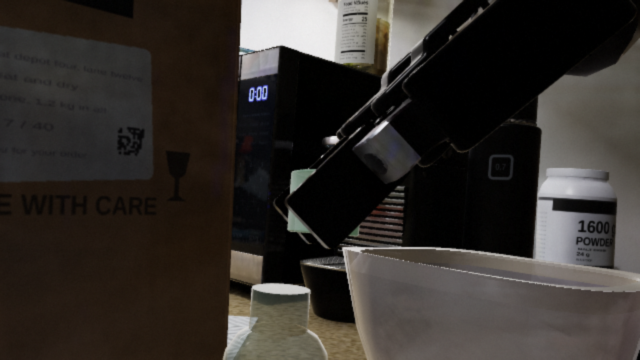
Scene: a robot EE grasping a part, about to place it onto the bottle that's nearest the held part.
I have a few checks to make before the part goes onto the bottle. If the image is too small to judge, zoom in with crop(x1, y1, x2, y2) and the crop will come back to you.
crop(230, 170, 420, 360)
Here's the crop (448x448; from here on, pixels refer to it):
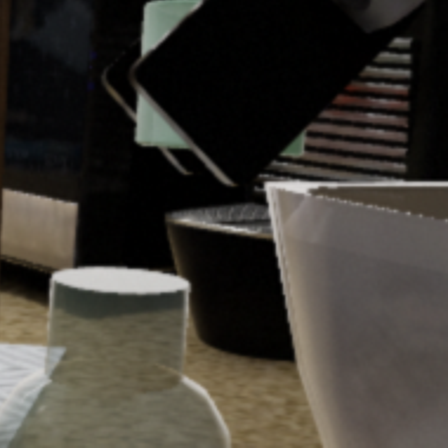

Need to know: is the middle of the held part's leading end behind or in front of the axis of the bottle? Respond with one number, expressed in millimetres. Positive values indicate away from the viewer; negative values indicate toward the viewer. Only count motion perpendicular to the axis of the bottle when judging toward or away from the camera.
8

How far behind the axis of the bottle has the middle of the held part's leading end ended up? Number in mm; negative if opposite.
8

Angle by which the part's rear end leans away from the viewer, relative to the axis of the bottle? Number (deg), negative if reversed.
5

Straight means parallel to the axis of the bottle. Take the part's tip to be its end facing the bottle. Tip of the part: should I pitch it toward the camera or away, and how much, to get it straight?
Away, 5°

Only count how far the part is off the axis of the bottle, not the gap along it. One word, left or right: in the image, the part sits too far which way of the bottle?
right

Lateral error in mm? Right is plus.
13 mm
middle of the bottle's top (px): x=120, y=279
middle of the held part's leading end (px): x=219, y=150
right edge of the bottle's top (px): x=190, y=284
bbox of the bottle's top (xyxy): [50, 267, 189, 293]
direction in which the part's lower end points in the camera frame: [-0.07, 0.99, -0.11]

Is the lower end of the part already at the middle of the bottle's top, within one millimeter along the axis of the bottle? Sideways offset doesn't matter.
no
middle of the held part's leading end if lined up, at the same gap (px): x=129, y=148
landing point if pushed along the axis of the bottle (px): x=210, y=275
